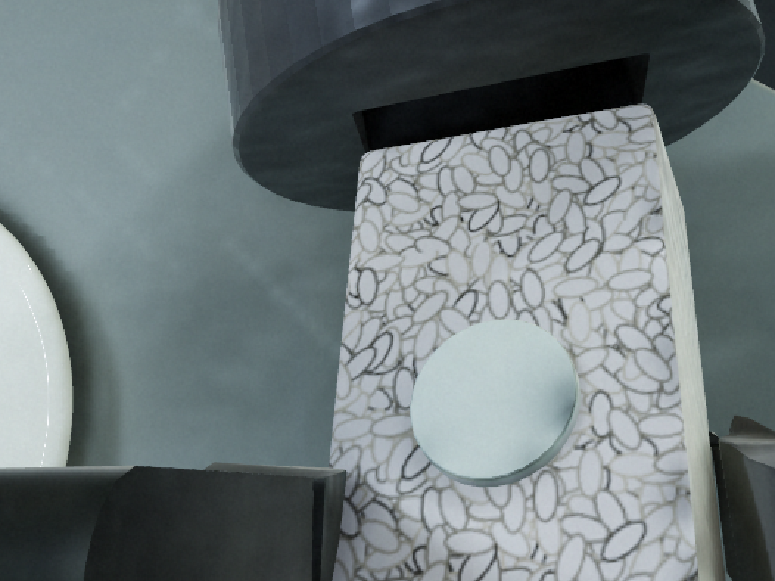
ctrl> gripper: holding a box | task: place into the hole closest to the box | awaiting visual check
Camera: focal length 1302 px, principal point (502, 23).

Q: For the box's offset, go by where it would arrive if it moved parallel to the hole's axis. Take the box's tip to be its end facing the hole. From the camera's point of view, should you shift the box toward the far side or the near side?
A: The far side
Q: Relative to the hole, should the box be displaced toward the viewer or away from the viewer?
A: Away from the viewer
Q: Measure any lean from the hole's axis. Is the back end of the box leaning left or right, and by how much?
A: Left, 10°
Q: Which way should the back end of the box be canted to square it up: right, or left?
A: It should be canted right.
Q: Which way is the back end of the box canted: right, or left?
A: It's canted left.
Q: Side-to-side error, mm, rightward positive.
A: 0.8 mm
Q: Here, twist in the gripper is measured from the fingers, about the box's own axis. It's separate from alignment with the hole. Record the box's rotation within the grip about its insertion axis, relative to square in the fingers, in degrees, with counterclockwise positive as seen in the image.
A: +14°
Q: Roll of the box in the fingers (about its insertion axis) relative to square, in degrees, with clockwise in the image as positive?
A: -14°
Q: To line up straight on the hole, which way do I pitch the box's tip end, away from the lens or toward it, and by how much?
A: Toward the lens, 19°
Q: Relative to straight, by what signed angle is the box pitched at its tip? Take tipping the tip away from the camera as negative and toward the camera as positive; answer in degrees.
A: -19°
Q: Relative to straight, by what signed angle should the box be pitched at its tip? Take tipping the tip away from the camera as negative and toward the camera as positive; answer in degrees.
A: +19°
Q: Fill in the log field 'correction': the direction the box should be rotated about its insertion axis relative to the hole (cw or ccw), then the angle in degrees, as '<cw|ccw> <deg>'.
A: cw 12
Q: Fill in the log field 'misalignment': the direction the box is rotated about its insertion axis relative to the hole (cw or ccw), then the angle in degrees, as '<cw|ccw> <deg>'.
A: ccw 12
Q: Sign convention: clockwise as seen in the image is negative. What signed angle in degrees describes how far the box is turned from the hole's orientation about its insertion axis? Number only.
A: 12
